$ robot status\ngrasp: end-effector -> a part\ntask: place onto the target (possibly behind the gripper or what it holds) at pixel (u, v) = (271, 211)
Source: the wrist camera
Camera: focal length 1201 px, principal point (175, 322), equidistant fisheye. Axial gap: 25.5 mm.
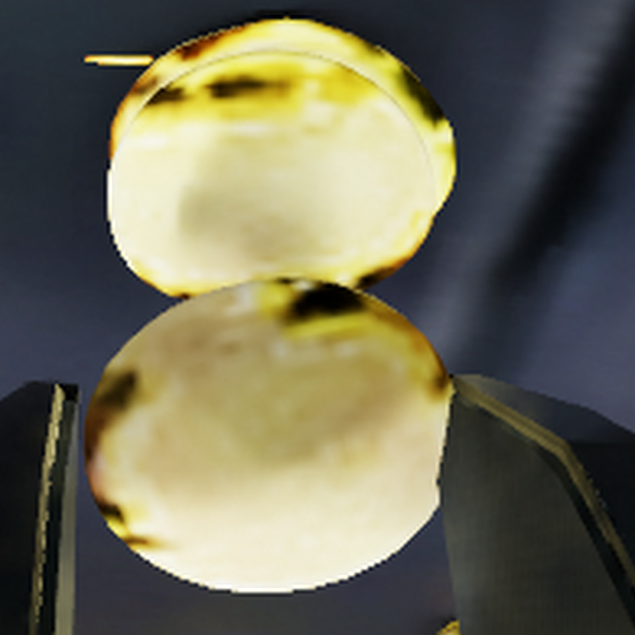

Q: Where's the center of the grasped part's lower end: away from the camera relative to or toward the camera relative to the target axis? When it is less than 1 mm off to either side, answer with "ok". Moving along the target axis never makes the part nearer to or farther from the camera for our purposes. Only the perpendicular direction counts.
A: away
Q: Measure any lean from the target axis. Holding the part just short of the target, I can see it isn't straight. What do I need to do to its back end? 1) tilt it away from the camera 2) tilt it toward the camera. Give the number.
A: 1
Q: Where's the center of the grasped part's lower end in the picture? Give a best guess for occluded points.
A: (275, 437)
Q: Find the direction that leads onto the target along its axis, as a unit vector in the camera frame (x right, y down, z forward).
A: [0.04, -0.69, 0.73]
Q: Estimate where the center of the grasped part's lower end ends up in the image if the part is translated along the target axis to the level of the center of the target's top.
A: (269, 256)
